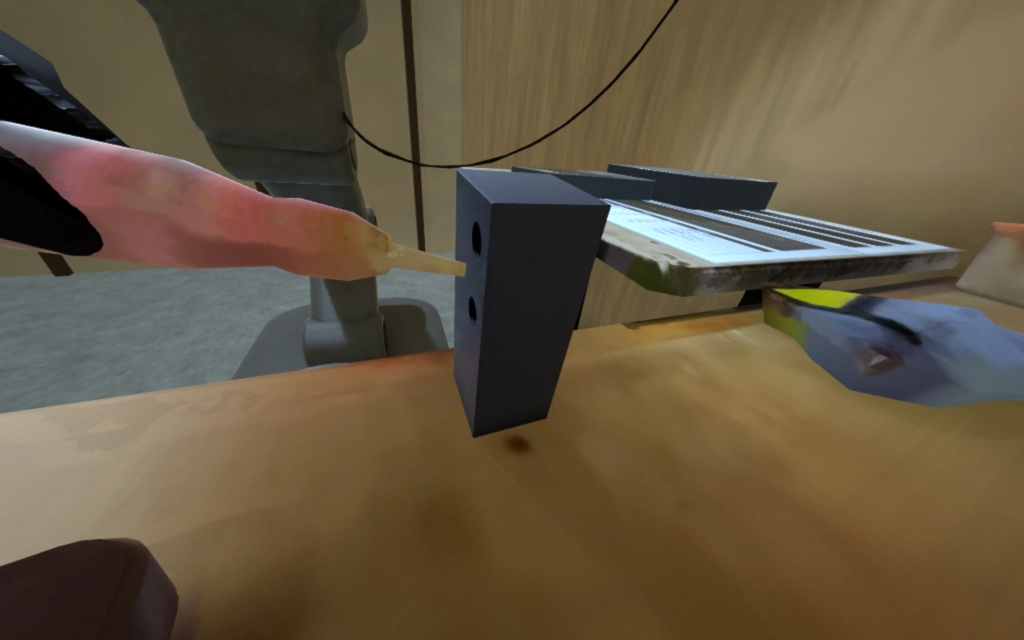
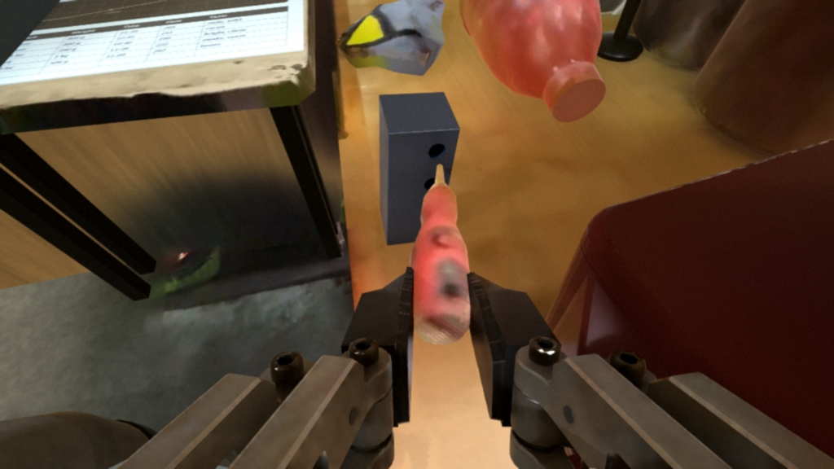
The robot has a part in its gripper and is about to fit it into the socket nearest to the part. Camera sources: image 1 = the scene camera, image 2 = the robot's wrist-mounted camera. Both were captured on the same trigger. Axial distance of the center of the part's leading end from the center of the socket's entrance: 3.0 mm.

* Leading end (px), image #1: (465, 269)
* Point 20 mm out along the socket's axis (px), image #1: (393, 243)
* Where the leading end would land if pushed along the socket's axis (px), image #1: (476, 269)
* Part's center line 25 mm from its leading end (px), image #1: (362, 252)
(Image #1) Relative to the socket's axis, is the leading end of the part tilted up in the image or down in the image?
Down
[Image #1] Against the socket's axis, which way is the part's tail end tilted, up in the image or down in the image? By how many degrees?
Up, 12 deg
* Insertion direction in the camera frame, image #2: [-0.20, -0.78, 0.59]
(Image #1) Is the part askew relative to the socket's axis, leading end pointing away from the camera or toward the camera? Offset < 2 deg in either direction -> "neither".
Toward
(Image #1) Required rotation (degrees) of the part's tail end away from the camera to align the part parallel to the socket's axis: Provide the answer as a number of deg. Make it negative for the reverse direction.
-10
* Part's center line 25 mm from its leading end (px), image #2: (440, 199)
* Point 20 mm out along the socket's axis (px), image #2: (447, 180)
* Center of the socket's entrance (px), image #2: (437, 151)
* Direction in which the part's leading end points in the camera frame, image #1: [0.96, 0.12, 0.25]
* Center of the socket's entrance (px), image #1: (476, 240)
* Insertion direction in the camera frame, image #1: [0.92, -0.12, 0.36]
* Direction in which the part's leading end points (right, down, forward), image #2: [0.03, -0.71, 0.71]
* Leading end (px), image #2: (439, 167)
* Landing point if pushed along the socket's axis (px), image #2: (438, 162)
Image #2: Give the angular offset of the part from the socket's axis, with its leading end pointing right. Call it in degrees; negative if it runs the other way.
10
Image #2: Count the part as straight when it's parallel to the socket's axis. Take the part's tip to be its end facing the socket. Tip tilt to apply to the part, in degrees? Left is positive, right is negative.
+10°
